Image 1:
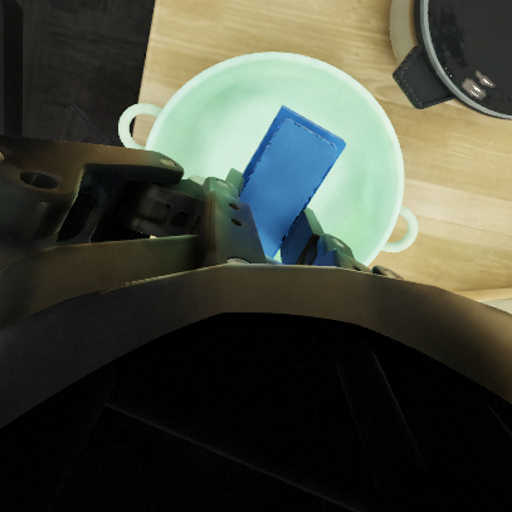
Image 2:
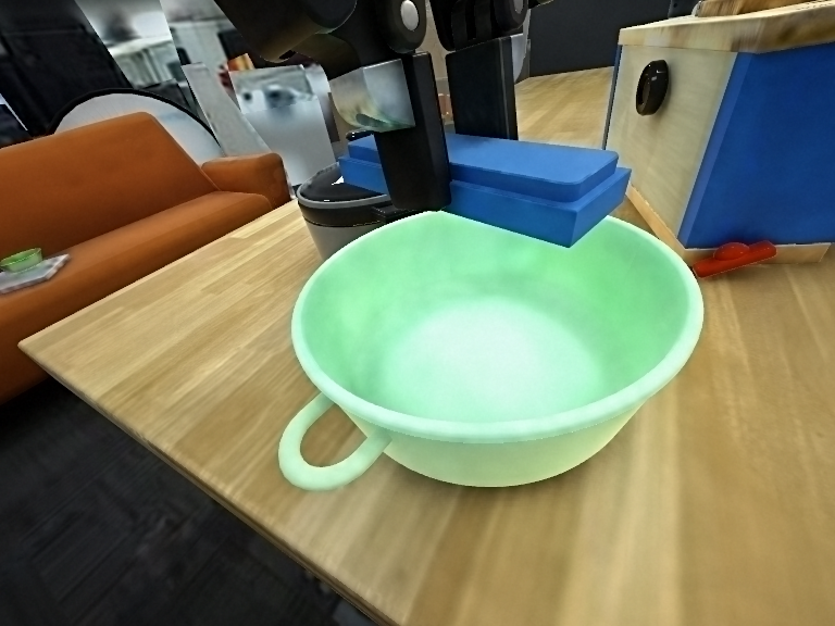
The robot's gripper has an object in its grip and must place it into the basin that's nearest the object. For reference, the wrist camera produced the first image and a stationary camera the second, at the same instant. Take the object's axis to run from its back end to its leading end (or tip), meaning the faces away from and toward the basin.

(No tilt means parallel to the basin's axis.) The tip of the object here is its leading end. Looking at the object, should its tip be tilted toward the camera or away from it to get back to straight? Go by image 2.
toward

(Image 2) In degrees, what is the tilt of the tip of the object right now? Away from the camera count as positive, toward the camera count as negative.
+2°

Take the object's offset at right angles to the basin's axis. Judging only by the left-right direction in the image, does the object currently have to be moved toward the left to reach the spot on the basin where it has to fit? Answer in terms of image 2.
No

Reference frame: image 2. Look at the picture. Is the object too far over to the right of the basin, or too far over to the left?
left

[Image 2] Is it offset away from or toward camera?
Toward

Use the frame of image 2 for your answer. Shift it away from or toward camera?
Away

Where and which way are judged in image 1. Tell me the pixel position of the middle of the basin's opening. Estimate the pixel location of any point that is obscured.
(273, 186)

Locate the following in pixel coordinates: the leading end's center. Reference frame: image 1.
(261, 207)

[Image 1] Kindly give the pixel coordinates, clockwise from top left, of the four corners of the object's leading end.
(282, 104), (343, 139), (242, 296), (186, 268)

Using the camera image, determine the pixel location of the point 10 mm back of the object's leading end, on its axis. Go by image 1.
(259, 216)

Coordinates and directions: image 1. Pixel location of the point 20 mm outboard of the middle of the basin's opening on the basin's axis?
(273, 199)

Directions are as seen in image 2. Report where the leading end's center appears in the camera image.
(458, 190)

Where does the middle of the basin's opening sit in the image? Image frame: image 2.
(473, 271)

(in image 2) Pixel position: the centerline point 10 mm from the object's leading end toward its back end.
(457, 160)

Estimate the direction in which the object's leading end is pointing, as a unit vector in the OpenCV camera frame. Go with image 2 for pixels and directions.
[0.11, 0.76, 0.64]

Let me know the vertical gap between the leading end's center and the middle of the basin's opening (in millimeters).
35.9

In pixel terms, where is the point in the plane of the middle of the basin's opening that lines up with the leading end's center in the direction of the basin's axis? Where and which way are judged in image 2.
(466, 278)

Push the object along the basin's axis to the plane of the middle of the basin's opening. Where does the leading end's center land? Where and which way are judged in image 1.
(263, 183)
